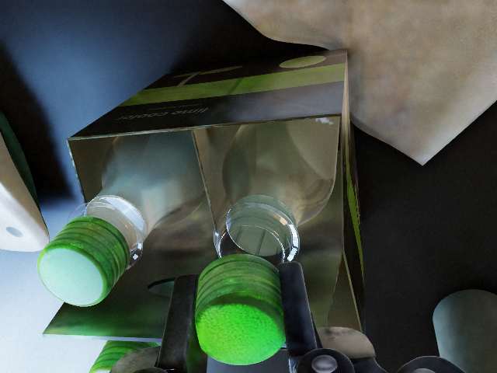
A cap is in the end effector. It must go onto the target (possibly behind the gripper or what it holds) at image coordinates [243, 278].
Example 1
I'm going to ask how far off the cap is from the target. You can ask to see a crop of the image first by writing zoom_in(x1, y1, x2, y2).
zoom_in(180, 230, 300, 350)
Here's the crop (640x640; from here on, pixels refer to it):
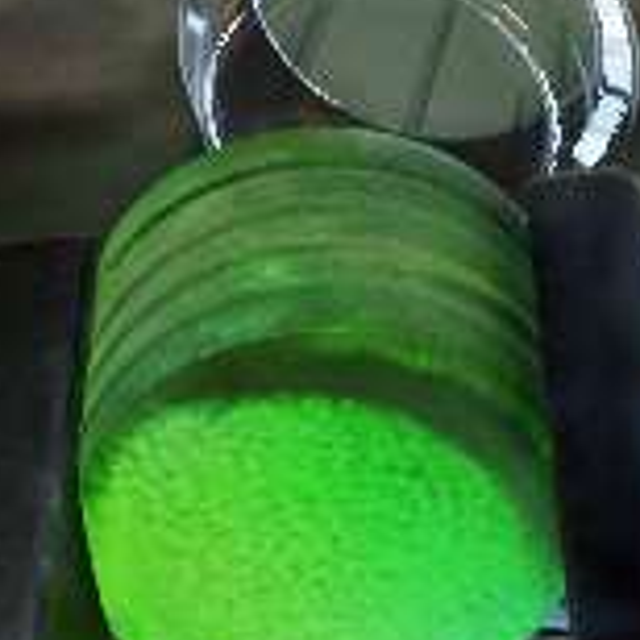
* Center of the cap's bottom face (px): [324, 318]
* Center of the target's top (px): [341, 258]
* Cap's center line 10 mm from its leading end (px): [325, 441]
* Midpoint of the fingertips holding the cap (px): [333, 343]
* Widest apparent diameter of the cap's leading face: 472 px
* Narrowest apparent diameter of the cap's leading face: 379 px
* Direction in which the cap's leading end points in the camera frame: [-0.02, -0.44, 0.90]
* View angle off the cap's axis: 38°
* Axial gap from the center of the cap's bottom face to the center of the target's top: 5.1 mm
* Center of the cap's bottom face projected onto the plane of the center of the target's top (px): [342, 262]
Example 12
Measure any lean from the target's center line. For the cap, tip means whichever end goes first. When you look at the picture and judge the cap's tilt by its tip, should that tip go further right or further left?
The tip should go further right.
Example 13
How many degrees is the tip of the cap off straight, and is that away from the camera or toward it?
4°, away from the camera
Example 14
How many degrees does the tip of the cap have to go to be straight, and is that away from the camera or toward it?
4°, toward the camera
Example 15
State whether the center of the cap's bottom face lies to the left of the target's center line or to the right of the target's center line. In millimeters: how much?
Right, 0.1 mm
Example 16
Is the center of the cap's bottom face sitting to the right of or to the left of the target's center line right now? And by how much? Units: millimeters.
Right, 0.1 mm
